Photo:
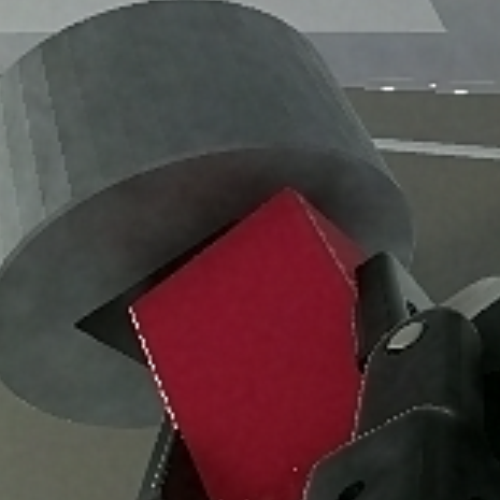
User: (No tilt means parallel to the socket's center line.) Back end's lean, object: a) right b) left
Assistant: a
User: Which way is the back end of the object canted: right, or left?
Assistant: It's canted right.
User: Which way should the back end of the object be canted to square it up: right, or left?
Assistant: It should be canted left.
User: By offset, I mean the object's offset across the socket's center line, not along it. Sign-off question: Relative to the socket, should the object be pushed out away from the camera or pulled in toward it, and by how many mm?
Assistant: Out away from the camera, 8 mm
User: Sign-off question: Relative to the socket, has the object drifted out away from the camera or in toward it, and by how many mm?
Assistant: In toward the camera, 8 mm
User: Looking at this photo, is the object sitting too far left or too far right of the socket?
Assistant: It's sitting too far right.
